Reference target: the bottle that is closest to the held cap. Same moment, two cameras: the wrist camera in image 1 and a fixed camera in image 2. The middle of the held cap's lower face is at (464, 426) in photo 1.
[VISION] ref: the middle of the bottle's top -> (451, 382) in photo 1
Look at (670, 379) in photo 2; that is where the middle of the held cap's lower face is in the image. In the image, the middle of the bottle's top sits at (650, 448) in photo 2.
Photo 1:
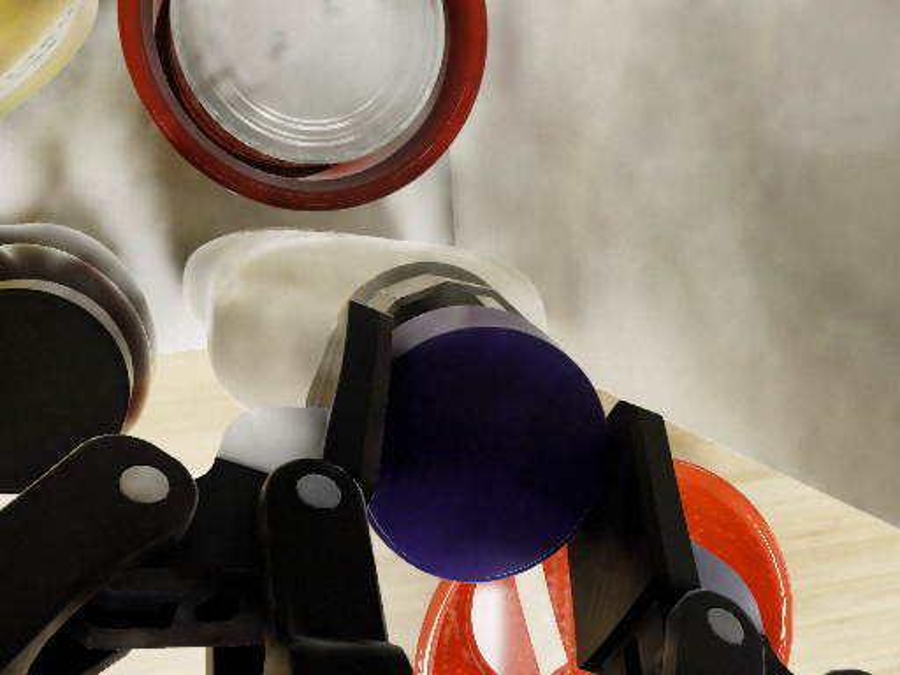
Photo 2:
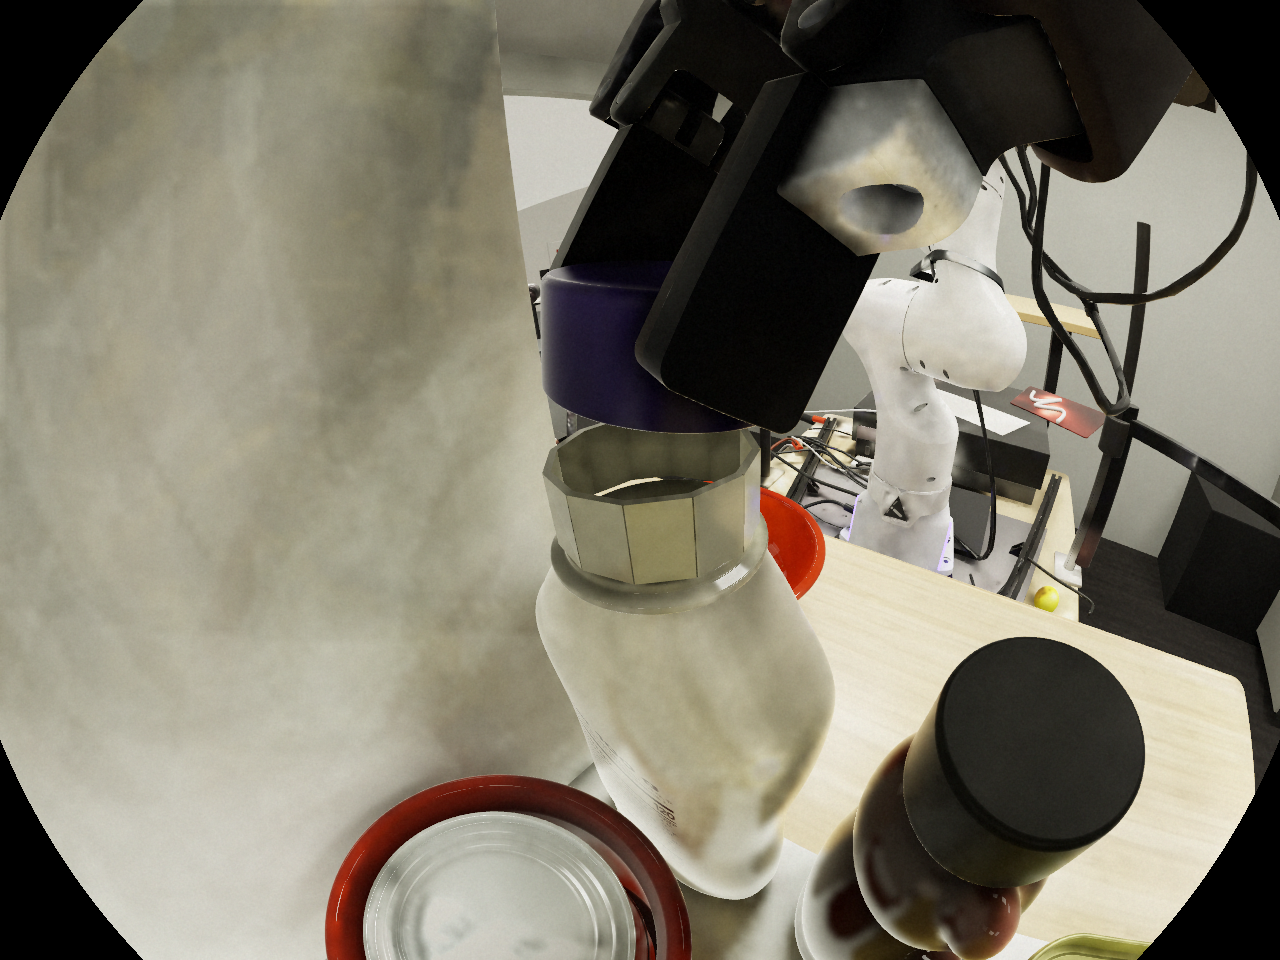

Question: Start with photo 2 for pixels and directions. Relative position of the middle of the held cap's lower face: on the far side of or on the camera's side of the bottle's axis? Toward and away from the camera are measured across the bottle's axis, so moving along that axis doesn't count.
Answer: far side
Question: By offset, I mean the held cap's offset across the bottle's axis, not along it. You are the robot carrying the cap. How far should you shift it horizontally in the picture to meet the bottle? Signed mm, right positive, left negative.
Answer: -4 mm
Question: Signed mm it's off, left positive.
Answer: -4 mm
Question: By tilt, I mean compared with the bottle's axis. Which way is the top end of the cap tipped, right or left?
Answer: It's tipped right.
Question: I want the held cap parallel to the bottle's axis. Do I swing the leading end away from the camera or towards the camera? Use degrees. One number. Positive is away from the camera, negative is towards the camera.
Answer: -4.3
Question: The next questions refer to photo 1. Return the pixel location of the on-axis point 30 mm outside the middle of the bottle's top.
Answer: (511, 421)
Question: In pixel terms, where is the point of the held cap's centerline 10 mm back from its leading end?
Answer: (474, 444)
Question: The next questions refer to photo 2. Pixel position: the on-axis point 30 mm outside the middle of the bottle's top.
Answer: (628, 265)
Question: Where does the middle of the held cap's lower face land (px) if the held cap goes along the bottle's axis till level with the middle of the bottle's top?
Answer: (675, 438)
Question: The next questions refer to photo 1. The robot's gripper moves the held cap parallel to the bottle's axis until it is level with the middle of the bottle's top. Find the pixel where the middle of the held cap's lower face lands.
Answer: (446, 412)
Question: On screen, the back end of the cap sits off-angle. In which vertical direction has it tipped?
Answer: Down
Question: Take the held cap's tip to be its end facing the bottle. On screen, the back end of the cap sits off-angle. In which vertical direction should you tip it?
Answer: Up
